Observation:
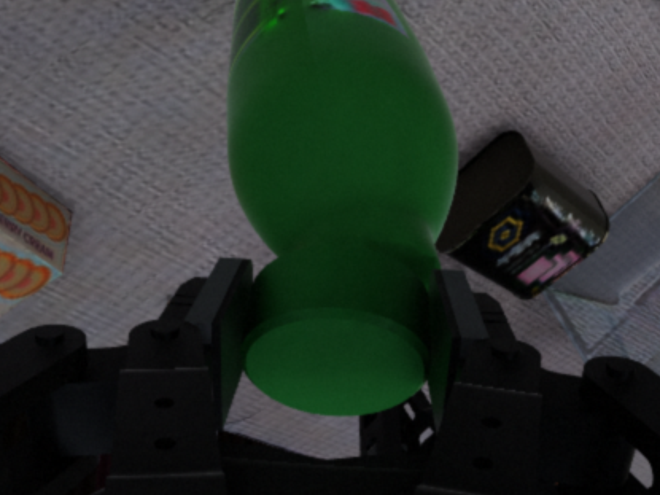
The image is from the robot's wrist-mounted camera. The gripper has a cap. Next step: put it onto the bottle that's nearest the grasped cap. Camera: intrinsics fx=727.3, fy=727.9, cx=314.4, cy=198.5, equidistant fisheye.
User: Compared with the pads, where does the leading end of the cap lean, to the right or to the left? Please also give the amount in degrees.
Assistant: 0°

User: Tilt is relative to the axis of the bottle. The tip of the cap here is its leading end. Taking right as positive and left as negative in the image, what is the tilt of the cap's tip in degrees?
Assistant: 10°

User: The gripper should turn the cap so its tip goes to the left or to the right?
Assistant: So the tip goes to the left.

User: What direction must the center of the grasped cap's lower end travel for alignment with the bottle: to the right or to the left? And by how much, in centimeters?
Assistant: right, 0.80 cm

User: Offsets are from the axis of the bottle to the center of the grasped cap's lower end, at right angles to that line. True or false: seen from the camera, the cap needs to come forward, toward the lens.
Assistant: False
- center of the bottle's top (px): x=373, y=295
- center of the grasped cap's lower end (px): x=339, y=306
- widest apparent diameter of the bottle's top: 142 px
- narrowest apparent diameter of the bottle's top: 90 px
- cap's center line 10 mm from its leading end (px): x=336, y=343
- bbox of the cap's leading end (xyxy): [249, 245, 429, 356]
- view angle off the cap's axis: 52°
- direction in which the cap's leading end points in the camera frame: [0.08, -0.69, 0.72]
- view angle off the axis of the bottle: 51°
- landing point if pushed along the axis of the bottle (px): x=336, y=287
